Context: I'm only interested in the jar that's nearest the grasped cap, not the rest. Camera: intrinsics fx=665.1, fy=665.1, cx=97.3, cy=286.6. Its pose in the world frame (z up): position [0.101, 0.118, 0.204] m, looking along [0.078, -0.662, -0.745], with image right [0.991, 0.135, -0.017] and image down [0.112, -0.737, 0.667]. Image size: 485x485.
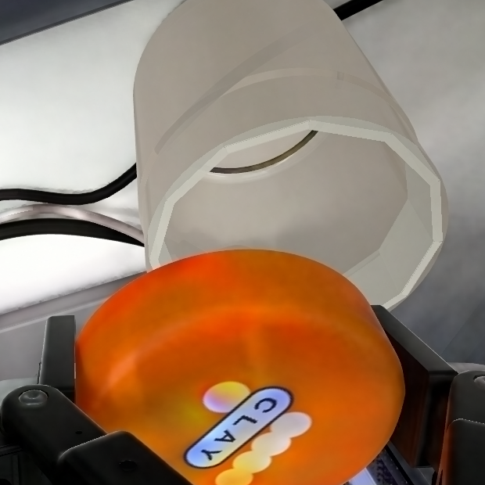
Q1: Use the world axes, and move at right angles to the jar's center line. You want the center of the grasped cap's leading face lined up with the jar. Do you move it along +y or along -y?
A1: +y
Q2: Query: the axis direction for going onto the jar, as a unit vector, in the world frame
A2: [0.00, 0.00, -1.00]
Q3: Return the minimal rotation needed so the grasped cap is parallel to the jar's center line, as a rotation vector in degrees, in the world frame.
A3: [3, -3, 0]
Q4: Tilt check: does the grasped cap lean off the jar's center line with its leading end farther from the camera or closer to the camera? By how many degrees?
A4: Farther, 0.9 deg
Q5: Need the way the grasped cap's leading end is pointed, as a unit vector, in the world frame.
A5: [-0.05, -0.04, -1.00]
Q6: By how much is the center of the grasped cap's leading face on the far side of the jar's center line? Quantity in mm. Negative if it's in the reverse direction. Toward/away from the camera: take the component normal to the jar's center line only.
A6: 18.8
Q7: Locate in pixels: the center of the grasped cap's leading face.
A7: (221, 370)
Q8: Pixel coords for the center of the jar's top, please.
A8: (292, 250)
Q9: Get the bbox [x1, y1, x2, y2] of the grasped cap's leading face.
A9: [68, 247, 377, 462]
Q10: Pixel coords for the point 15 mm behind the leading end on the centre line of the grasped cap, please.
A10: (234, 421)
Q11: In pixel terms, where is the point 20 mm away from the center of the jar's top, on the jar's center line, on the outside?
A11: (312, 311)
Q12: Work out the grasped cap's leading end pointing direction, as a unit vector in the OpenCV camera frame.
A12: [-0.04, -0.64, 0.77]
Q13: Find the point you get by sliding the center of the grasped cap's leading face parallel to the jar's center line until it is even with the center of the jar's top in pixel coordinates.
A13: (214, 326)
